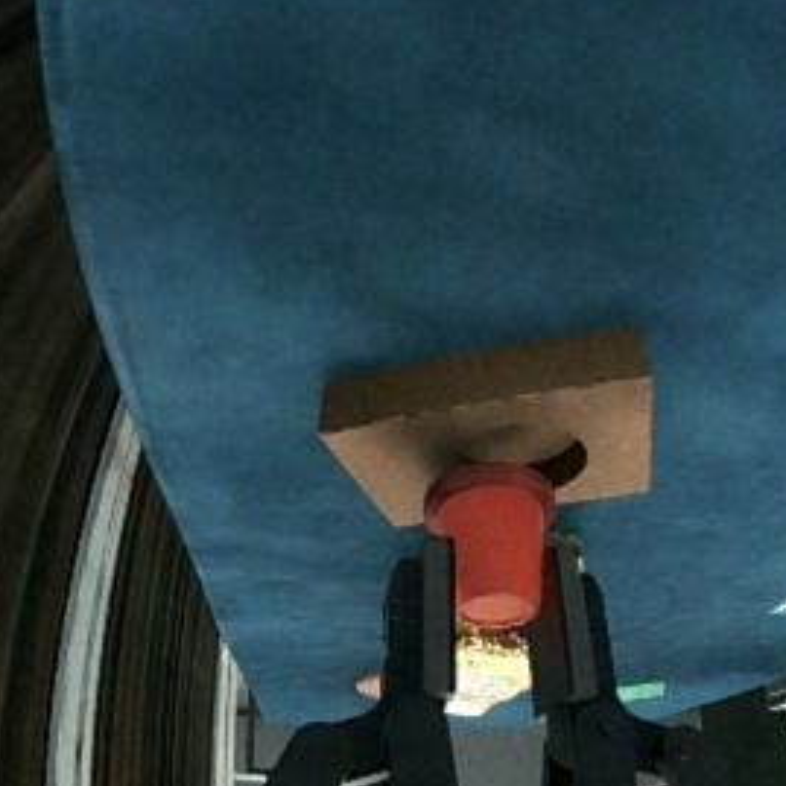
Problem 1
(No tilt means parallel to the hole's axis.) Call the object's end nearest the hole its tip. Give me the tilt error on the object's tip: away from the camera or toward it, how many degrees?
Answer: Away from the camera, 6°
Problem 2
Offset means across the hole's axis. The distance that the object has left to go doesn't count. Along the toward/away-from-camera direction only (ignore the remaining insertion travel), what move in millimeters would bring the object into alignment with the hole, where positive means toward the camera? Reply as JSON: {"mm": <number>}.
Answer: {"mm": 3}
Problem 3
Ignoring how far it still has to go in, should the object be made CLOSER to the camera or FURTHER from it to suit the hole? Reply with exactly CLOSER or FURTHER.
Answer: CLOSER
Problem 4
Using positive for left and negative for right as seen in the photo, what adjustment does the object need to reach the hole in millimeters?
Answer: -8 mm
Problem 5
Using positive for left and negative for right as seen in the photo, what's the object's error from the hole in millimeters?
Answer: +8 mm
